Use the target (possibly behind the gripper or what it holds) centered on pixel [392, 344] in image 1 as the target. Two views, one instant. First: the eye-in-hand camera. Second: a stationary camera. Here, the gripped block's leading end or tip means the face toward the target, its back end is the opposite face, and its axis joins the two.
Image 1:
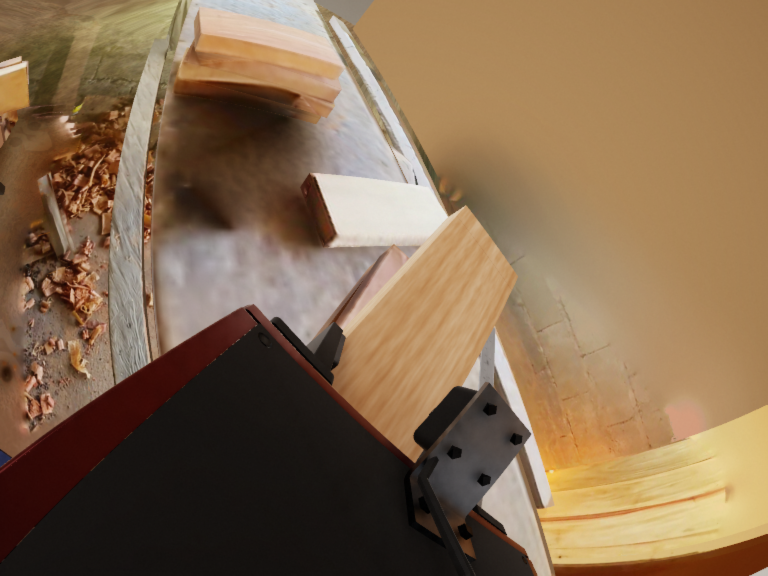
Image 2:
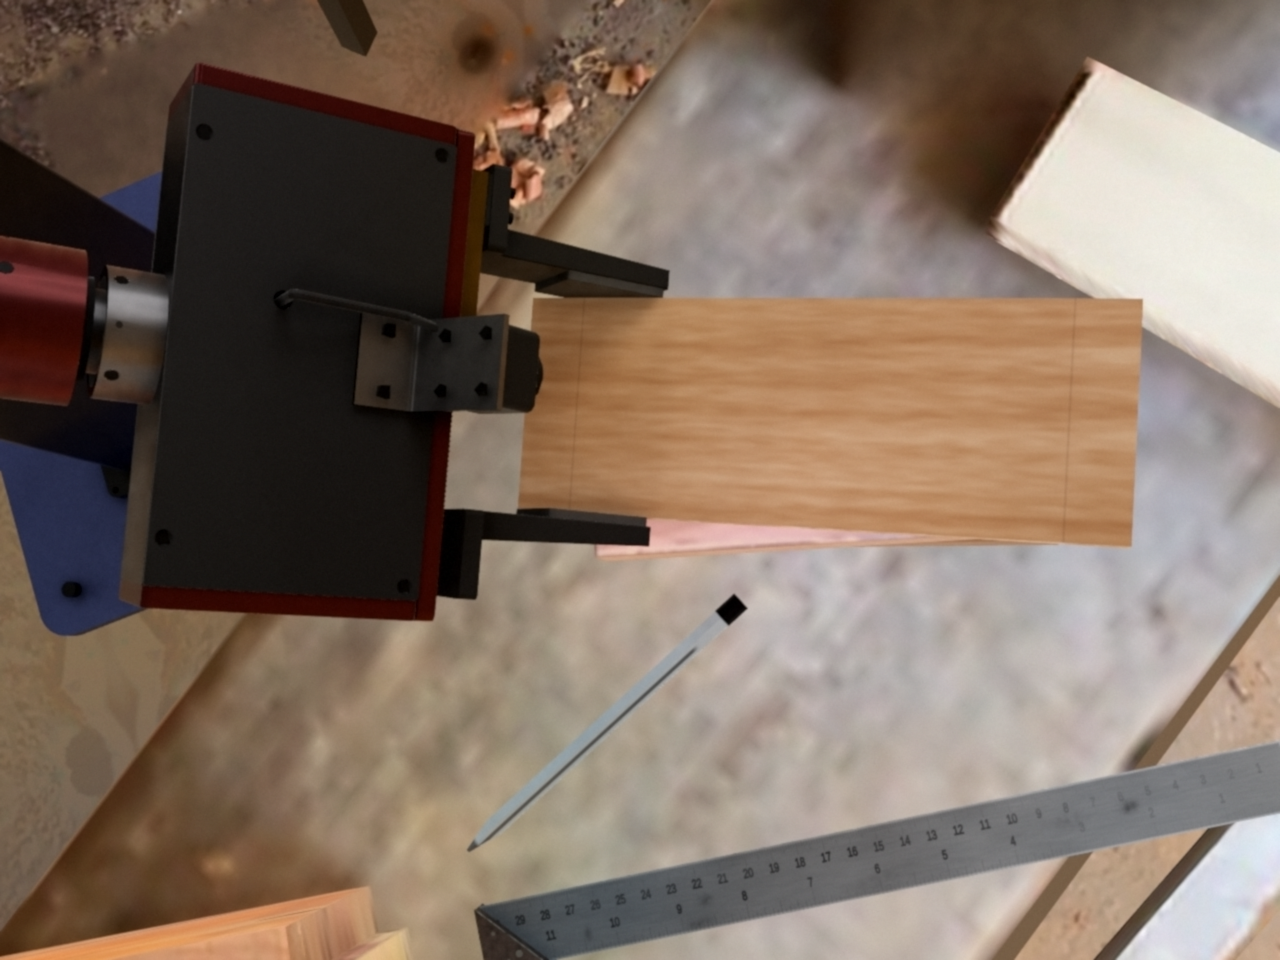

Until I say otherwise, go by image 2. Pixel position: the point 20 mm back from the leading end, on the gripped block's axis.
(808, 412)
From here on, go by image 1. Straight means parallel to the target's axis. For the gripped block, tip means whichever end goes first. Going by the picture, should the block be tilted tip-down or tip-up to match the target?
tip-down
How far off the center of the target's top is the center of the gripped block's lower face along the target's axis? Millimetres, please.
29 mm
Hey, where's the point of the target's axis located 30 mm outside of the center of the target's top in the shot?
(419, 329)
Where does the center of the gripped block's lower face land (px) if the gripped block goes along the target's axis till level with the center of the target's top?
(391, 344)
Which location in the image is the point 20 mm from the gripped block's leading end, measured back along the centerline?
(438, 324)
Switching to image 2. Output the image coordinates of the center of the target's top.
(824, 435)
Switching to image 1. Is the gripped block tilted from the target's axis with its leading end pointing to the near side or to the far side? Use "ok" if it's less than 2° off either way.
Far side
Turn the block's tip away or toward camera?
toward
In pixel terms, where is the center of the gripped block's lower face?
(417, 330)
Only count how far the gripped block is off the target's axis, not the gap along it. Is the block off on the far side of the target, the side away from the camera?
No
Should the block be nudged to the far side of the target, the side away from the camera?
Yes
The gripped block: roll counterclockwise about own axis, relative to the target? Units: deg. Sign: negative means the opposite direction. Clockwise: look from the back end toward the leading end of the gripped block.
-8
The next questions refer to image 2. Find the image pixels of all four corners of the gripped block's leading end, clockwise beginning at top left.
(557, 310), (1139, 312), (1128, 548), (542, 512)
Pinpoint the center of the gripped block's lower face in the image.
(820, 419)
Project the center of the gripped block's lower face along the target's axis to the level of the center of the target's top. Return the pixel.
(821, 433)
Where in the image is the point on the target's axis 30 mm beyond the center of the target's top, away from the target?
(823, 421)
